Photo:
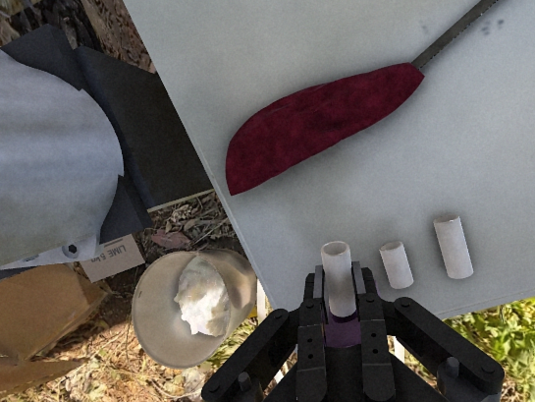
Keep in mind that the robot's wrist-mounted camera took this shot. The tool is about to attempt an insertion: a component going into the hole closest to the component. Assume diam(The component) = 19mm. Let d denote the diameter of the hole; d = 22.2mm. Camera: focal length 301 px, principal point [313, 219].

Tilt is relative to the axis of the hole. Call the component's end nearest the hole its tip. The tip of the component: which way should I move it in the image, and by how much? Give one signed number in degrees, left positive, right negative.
-9°

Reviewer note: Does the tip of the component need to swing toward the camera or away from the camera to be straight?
The tip needs to swing 13° toward the camera.

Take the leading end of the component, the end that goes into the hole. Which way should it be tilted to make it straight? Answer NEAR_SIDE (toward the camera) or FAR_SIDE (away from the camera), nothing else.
NEAR_SIDE
